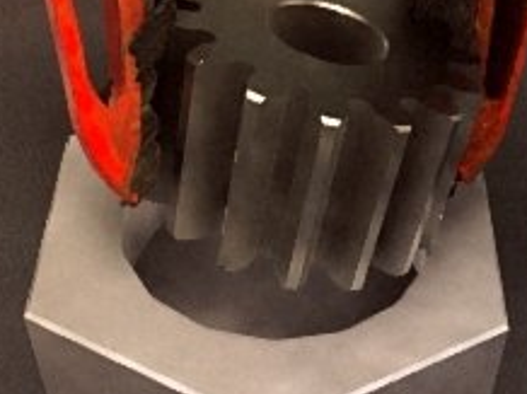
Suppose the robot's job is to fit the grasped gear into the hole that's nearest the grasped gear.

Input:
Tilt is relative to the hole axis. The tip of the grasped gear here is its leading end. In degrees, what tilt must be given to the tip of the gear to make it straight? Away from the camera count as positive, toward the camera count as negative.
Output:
+5.3°
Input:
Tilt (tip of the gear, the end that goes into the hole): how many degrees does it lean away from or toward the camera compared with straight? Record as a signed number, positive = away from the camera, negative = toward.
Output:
-5.3°
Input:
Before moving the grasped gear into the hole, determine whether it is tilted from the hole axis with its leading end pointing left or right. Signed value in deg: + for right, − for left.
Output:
-10.0
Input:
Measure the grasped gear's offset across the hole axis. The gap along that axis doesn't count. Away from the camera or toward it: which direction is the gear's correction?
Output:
Toward the camera.
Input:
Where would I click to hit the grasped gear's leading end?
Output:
(291, 194)
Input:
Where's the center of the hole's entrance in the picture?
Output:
(278, 225)
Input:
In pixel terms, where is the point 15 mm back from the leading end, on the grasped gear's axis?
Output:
(312, 102)
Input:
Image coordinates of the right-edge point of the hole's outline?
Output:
(428, 230)
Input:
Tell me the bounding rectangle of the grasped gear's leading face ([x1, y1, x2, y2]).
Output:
[139, 110, 431, 292]
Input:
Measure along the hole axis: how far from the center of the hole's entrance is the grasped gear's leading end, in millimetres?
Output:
4.5 mm
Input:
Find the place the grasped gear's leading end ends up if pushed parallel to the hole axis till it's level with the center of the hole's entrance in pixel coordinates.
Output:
(291, 217)
